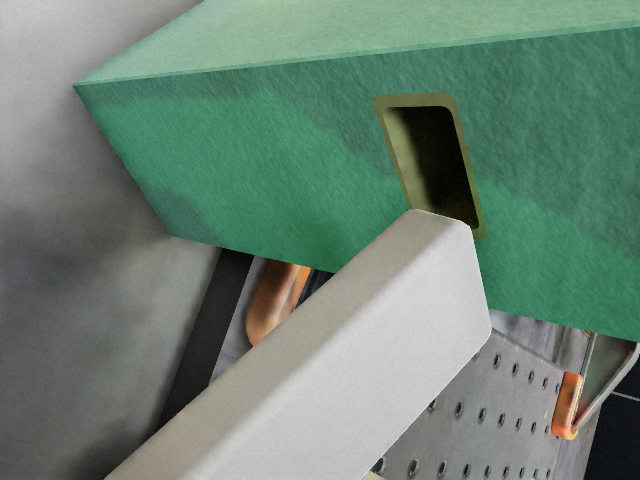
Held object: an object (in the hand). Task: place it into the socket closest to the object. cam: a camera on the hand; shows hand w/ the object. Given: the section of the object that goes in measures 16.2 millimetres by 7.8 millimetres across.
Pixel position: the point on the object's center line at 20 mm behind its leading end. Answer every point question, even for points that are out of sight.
x=329, y=390

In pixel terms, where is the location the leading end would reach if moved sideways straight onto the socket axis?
x=393, y=219

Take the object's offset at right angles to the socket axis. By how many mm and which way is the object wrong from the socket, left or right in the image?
8.7 mm right

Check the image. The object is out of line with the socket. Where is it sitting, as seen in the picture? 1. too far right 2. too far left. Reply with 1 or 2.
1

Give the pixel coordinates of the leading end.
x=458, y=264

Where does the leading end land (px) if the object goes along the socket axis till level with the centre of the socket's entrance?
x=493, y=211

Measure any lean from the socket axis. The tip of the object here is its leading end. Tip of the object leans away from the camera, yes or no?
No

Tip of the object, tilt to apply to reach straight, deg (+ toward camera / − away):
-7°

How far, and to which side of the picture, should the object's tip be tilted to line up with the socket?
10° to the left

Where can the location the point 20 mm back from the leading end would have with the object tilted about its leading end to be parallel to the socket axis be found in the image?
x=363, y=410

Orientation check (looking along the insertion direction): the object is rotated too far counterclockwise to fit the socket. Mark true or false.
True

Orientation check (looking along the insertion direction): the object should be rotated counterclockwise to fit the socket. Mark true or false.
False

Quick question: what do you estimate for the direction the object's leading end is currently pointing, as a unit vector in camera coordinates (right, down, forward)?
[0.72, -0.59, 0.37]

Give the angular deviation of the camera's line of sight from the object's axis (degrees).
60
